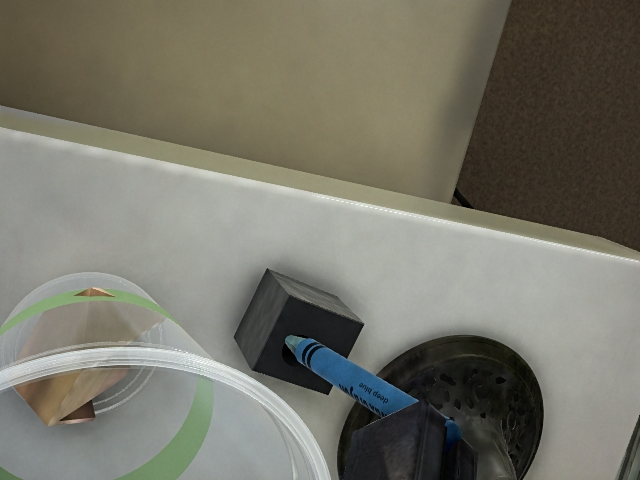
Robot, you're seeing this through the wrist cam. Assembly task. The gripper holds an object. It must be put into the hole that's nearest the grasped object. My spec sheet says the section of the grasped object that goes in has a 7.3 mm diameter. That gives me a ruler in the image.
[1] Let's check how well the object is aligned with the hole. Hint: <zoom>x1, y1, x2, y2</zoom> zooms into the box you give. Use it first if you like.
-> <zoom>190, 230, 360, 400</zoom>
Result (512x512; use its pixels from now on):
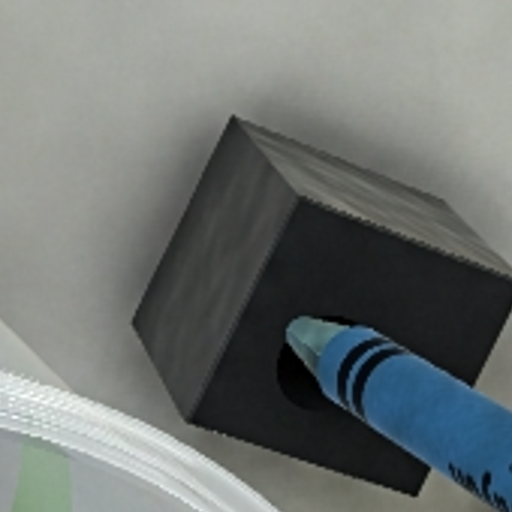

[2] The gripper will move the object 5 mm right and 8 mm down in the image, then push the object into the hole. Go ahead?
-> No. Swing the object's rear end 8° left and 7° down in the image, pivoting on its leading end. Then make that move, and guide it straight in.
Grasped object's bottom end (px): [299, 331]
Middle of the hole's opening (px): [325, 364]
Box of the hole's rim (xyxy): [276, 316, 374, 411]
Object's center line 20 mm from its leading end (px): [387, 386]
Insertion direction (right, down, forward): [-0.33, -0.27, 0.91]
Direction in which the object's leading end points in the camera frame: [-0.45, -0.13, 0.88]
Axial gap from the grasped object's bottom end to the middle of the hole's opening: 8 mm
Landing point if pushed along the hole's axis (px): [279, 303]
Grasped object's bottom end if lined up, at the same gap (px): [347, 394]
